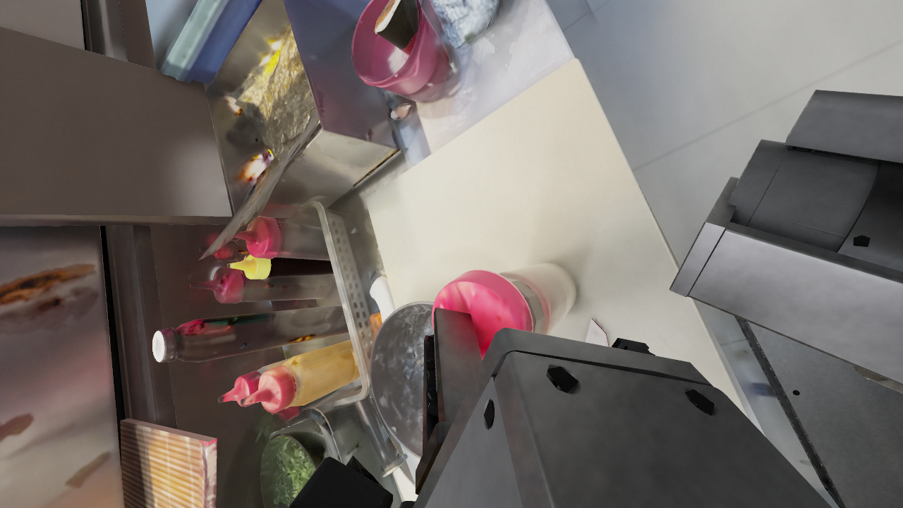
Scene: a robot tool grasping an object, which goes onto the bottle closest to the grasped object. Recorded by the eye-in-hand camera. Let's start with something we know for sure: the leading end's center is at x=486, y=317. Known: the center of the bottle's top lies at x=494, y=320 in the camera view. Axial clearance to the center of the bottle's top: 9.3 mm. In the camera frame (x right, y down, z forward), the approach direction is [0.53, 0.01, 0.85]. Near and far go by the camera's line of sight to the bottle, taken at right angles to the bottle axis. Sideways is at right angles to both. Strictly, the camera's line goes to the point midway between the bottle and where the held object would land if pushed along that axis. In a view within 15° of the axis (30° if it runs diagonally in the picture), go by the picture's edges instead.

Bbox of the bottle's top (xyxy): [457, 278, 535, 363]
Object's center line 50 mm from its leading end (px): x=435, y=353
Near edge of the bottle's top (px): x=532, y=307
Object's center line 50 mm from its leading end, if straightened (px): x=440, y=333
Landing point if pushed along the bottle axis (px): x=492, y=315

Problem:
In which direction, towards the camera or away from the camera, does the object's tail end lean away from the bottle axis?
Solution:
Away

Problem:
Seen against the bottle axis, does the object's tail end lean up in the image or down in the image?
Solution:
Down

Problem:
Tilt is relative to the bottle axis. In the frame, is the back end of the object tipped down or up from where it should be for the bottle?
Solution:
down
